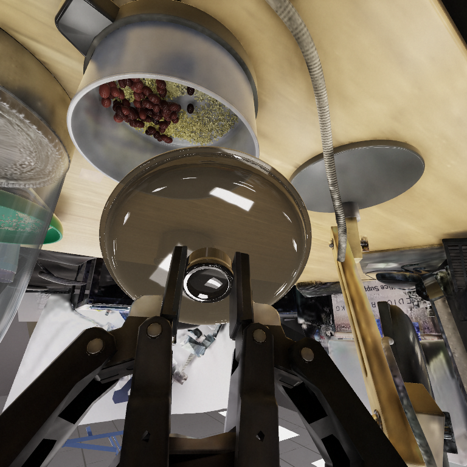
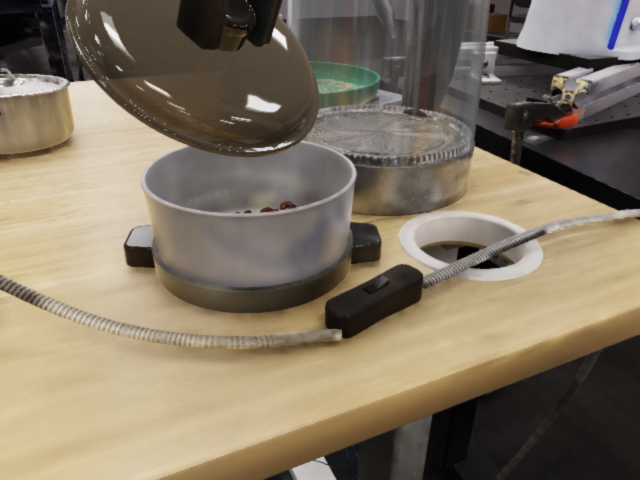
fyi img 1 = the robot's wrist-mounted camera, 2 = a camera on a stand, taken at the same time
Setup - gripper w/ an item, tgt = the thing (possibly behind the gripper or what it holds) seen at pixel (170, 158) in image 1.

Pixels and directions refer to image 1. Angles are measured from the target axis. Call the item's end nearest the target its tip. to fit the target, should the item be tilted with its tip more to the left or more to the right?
left
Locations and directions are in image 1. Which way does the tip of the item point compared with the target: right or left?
Right
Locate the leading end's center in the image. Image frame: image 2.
[206, 54]
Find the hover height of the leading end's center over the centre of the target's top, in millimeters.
68.0 mm
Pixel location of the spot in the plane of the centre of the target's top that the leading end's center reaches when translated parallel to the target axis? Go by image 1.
[214, 156]
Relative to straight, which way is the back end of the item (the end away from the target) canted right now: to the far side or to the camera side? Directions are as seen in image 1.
Camera side
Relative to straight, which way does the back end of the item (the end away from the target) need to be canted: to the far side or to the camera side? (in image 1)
Far side
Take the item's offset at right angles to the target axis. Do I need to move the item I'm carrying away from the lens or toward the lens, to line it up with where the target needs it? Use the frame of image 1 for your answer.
I need to move it away from the lens.
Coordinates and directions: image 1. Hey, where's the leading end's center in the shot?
[209, 251]
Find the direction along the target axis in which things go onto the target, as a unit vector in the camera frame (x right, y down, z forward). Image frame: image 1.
[0.02, -0.94, 0.35]
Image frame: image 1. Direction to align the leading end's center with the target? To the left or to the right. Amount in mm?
Left, 29.4 mm
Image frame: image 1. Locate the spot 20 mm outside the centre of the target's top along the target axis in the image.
[167, 182]
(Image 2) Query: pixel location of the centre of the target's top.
[250, 168]
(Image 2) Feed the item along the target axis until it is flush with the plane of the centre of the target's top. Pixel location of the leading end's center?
[218, 186]
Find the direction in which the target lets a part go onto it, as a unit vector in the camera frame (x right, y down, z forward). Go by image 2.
[-0.01, 0.88, 0.48]
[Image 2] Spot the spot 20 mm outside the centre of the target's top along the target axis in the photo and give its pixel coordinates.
[248, 135]
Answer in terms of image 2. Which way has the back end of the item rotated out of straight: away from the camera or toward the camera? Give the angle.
Toward the camera, 31°
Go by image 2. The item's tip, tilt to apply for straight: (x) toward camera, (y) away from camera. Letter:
x
